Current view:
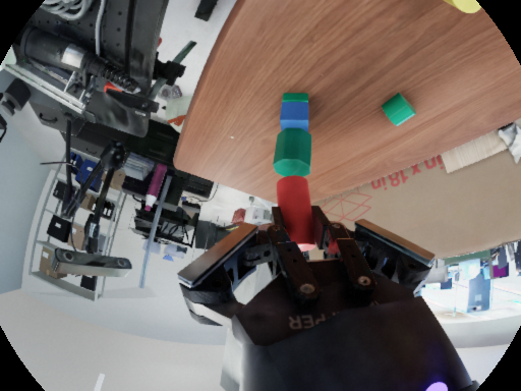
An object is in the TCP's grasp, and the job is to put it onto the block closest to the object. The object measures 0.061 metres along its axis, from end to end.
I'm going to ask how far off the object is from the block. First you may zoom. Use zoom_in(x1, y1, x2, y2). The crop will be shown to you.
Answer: zoom_in(180, 140, 350, 310)
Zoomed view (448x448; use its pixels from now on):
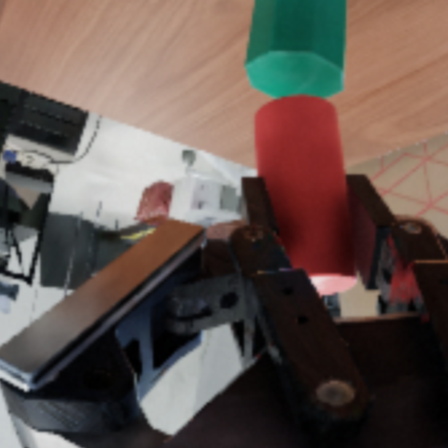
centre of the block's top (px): (295, 79)
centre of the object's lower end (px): (295, 117)
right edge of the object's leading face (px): (337, 115)
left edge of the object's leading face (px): (253, 119)
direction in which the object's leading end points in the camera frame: [0.00, -0.88, 0.47]
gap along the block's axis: 20 mm
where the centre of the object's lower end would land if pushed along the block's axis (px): (299, 69)
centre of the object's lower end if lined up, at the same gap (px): (290, 126)

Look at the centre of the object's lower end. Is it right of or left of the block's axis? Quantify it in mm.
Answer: right, 1 mm

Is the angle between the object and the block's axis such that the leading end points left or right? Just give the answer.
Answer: left

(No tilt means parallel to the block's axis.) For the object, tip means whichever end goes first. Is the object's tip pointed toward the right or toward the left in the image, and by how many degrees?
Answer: Toward the left, 9.1°

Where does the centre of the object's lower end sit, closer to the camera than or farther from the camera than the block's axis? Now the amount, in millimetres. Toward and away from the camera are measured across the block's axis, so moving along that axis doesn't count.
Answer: closer, 8 mm

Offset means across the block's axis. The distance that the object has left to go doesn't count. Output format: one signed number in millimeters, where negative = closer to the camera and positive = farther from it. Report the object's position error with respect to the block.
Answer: -8
